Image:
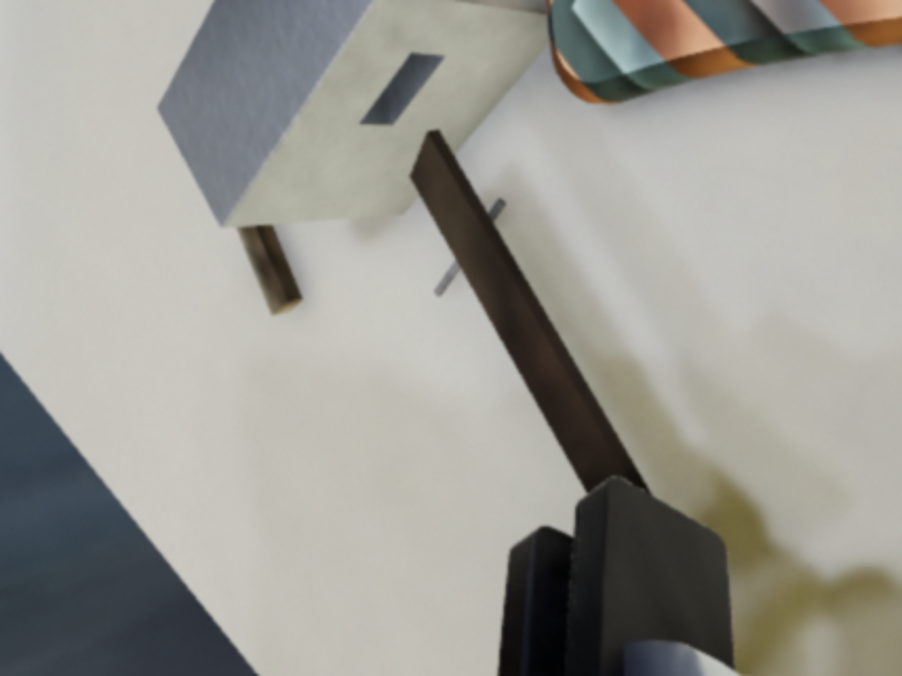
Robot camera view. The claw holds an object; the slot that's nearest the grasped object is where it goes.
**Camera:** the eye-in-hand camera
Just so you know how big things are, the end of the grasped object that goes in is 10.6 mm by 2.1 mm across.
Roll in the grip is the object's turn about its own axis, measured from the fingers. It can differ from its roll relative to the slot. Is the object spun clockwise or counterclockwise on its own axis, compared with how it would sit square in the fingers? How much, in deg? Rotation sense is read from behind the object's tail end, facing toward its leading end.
18° counterclockwise

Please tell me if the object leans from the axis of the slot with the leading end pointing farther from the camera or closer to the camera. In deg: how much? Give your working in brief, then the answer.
Leading end at (422, 151)
50 mm back along its center line: (580, 424)
If it were straight, that would be at (584, 423)
The difference has a component of 1.2 px closer to the camera
At about 1.01 px/mm, that's 1.2 / 1.01 = 1.2 mm
Its tail end leans asin(1.2 / 50) = 1° that way, so its leading end points farther from the camera
Answer: 1° farther

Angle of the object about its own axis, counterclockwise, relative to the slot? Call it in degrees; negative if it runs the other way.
17

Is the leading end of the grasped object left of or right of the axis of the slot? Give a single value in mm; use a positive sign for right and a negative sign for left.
-2.1

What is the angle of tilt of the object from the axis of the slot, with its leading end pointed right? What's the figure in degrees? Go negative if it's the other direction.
1

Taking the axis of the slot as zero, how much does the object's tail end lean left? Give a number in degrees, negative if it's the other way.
1

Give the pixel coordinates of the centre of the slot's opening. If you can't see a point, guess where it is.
(401, 90)

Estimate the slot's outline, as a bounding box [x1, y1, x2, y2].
[358, 52, 446, 125]

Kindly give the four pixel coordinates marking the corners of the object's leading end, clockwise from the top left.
(427, 131), (438, 129), (418, 171), (407, 173)

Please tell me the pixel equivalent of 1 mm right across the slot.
6.3

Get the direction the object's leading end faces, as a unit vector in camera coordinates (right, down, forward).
[-0.48, -0.85, 0.23]

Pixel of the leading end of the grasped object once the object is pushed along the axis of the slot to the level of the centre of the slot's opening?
(391, 99)
